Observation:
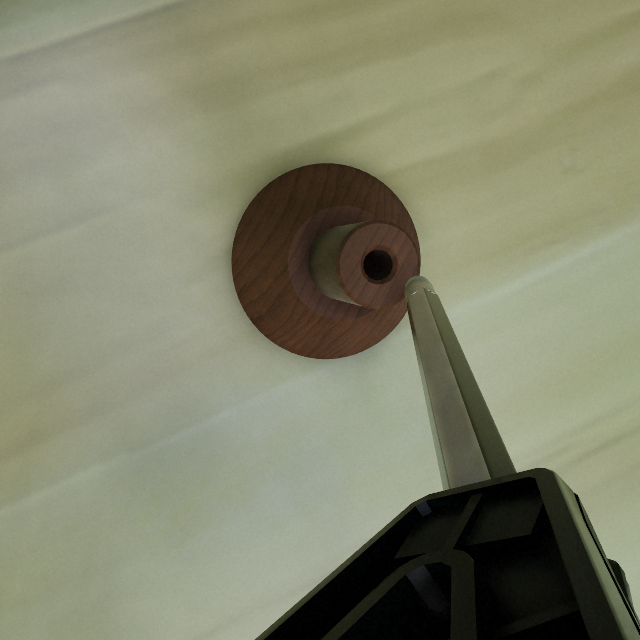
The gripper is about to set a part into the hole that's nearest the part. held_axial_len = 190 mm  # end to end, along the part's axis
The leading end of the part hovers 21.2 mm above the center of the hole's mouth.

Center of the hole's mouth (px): (379, 264)
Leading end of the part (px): (417, 287)
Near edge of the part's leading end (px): (404, 285)
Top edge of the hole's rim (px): (381, 247)
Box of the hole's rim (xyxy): [362, 247, 395, 282]
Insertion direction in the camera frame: [-0.23, -0.10, 0.97]
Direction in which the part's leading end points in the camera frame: [0.09, -0.25, 0.96]
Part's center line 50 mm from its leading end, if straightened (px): (521, 300)
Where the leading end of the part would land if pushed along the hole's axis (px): (389, 283)
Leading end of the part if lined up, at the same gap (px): (405, 266)
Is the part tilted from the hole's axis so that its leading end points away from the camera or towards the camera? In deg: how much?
Away, 17.8°
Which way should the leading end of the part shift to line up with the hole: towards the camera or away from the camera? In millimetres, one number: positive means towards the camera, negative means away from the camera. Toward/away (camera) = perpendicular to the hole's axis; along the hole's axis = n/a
3.8
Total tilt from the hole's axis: 20.4°
